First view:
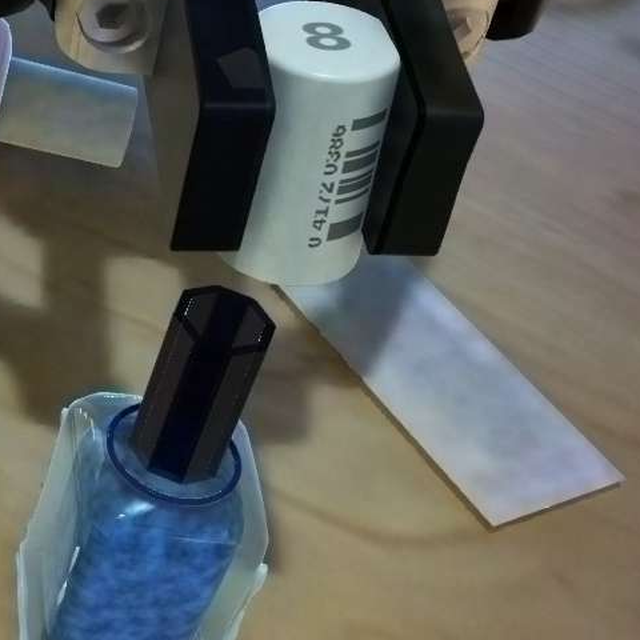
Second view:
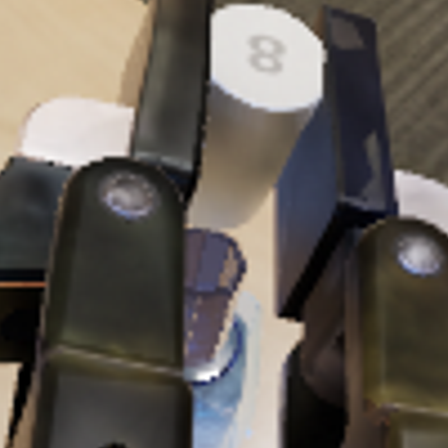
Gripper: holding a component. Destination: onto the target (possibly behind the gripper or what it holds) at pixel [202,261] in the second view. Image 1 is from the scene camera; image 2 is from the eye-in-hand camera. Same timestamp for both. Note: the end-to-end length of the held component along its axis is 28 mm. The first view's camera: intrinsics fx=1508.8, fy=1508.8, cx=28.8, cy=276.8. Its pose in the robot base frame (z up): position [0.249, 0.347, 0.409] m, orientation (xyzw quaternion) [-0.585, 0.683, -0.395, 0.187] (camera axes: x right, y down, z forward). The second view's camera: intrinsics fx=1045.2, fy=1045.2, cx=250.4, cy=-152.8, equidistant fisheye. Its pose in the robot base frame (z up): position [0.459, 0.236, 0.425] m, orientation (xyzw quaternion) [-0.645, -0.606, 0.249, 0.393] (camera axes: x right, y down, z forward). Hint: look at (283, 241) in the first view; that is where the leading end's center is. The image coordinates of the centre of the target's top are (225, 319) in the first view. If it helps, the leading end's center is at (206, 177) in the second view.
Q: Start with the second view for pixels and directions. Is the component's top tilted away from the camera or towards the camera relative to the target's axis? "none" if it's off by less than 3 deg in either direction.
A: none

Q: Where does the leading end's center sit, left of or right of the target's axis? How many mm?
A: Left, 2.1 mm

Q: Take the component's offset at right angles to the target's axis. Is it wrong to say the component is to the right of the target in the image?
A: Yes

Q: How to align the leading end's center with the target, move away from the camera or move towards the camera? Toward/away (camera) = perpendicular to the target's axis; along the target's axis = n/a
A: Towards

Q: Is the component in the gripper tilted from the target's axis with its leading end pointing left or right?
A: Left

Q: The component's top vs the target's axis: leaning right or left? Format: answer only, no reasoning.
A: Right
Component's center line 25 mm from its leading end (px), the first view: (320, 57)
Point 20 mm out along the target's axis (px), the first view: (273, 194)
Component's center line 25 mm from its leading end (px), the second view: (260, 67)
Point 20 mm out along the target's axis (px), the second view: (220, 183)
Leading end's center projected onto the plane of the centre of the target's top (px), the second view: (192, 239)
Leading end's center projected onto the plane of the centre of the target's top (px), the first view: (243, 341)

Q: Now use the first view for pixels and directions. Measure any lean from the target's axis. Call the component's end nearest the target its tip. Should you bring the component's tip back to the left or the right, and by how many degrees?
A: The left, 8°

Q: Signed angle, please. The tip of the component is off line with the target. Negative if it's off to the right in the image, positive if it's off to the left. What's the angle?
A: -8°
